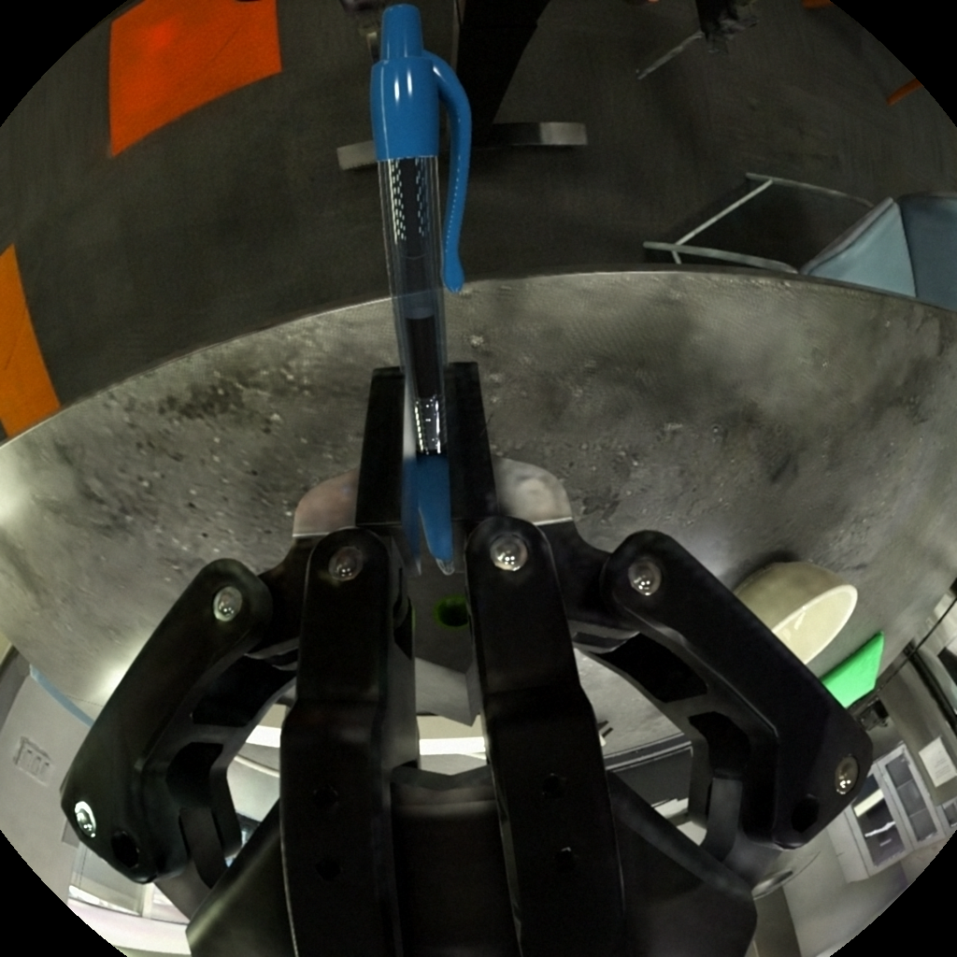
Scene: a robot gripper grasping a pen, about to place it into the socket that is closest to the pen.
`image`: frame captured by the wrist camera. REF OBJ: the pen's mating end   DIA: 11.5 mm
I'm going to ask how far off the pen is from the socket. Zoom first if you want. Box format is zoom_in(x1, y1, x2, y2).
zoom_in(340, 460, 560, 680)
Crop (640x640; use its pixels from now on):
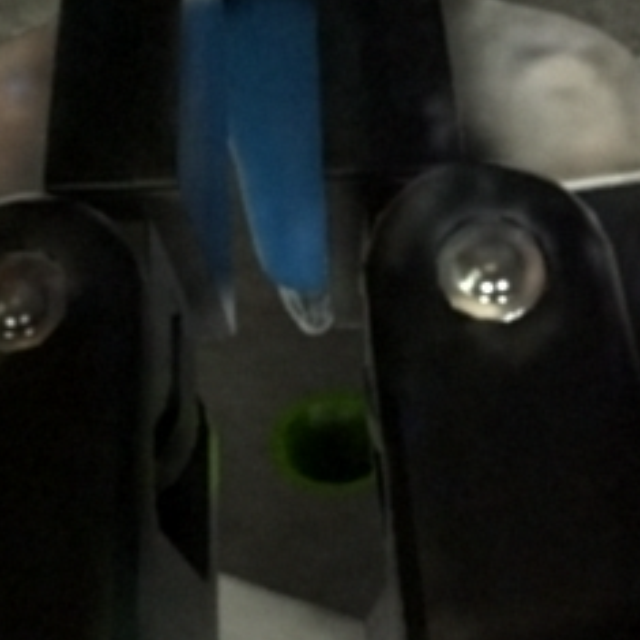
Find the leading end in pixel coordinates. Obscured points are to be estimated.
(316, 324)
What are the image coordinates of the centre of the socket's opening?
(337, 441)
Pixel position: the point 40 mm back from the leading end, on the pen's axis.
(284, 69)
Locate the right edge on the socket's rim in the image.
(392, 434)
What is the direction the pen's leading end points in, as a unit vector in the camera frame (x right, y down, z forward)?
[0.01, 0.72, 0.69]
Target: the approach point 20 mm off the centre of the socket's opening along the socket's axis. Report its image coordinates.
(323, 326)
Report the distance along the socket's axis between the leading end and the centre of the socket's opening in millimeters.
18 mm
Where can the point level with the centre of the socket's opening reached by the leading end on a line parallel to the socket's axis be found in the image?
(329, 425)
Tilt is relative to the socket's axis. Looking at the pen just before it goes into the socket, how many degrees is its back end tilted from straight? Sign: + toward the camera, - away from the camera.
+11°
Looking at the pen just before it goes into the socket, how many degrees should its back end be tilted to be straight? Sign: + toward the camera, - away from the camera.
-11°
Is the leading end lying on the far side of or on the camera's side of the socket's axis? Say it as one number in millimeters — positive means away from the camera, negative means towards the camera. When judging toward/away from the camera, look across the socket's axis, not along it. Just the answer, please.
3
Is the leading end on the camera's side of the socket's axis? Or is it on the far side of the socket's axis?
Far side
